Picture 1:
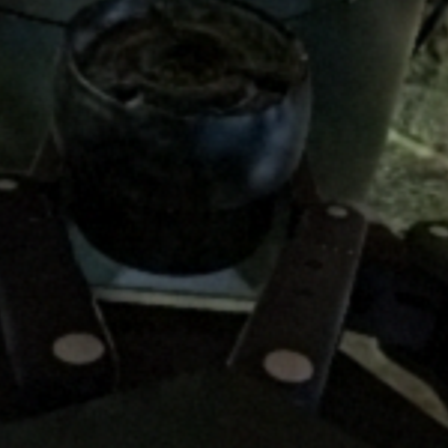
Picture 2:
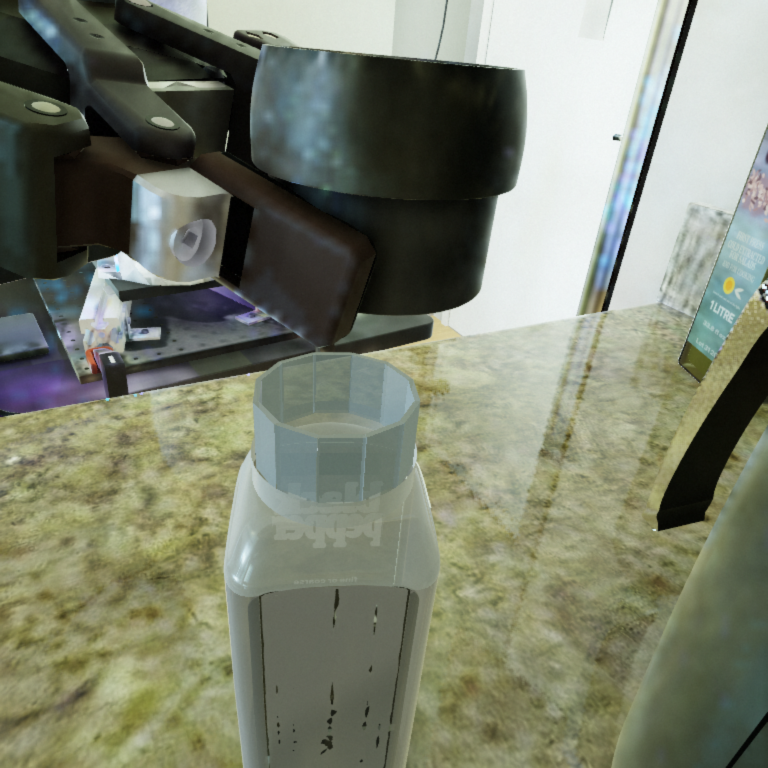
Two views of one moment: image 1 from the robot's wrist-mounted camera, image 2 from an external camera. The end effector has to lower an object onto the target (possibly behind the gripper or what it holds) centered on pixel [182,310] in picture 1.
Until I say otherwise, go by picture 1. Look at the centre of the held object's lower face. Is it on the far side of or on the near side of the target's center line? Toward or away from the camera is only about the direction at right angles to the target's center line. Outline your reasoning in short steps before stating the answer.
Picture 1: lower end at (173, 206), target at (182, 310)
Picture 2: lower end at (376, 274), target at (337, 390)
Let g be the gap along the axis, d the offset away from picture 1's camera, and s the offset to the right in picture 1
s ≈ -5.5 mm
In picture 1 it looks 23.5 mm out along the axis: 0.65 g + 0.76 d + 0.02 s = 23.5
In picture 2 it looks 26.2 mm out along the axis: 0.85 g - 0.3 d - 0.42 s = 26.2
Solving: g = 30.0 mm, d = 5.4 mm
Answer: Far side

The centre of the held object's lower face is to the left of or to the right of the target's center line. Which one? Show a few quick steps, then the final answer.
Lower end at (173, 206), target at (182, 310)
Gap along the axis ≈ 29.9 mm
Pushed straight on, it lands at (163, 291)
Its miss has a component of 21.7 px left
Scale that way ≈ 3.92 px/mm
Offset = 21.7 / 3.92 = 5.5 mm
Answer: Left

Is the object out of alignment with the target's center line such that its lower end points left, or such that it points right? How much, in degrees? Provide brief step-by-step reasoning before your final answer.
Lower end at (173, 206)
30 mm back along its center line: (184, 98)
If it were straight, that would be at (185, 99)
The difference has a component of 1.7 px left
At about 4.87 px/mm, that's 1.7 / 4.87 = 0.3 mm
Its top leans asin(0.3 / 30) = 1° that way, so its lower end points right
Answer: Right, 1°
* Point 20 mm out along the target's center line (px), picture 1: (190, 255)
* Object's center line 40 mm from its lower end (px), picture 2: (392, 70)
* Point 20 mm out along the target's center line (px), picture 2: (339, 315)
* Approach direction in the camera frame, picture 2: [-0.07, 0.86, 0.51]
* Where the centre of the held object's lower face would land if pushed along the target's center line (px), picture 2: (368, 388)
